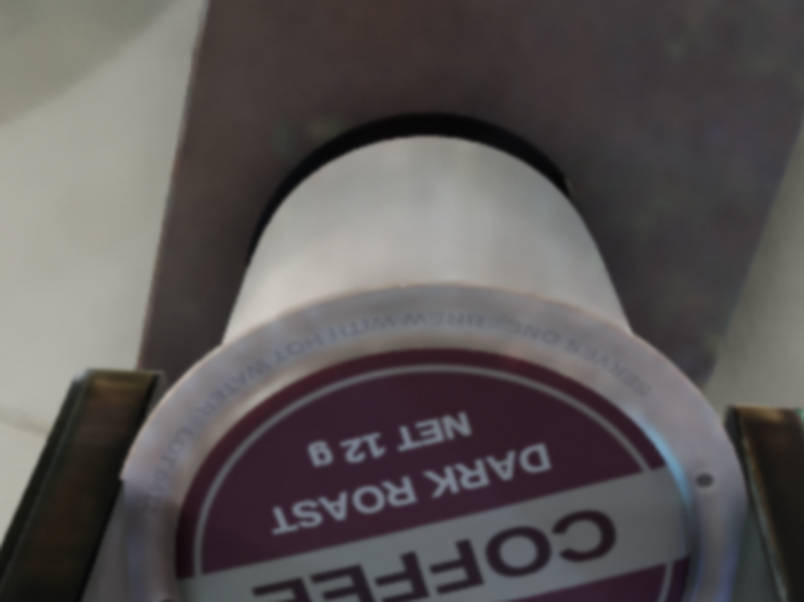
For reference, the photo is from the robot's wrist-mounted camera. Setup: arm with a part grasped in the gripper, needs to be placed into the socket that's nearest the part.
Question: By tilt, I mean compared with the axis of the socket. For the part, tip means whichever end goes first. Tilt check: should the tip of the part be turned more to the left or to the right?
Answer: left

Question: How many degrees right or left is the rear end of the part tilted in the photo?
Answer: 7° left.

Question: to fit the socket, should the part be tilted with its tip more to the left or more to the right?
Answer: left

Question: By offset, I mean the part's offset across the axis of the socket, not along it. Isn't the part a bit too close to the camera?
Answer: Yes

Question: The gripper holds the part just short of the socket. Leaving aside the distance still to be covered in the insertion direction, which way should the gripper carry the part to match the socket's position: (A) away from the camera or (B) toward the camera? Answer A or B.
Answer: A

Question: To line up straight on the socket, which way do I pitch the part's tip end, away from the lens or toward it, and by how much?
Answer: Away from the lens, 2°

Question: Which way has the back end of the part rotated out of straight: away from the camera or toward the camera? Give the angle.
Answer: Away from the camera, 2°
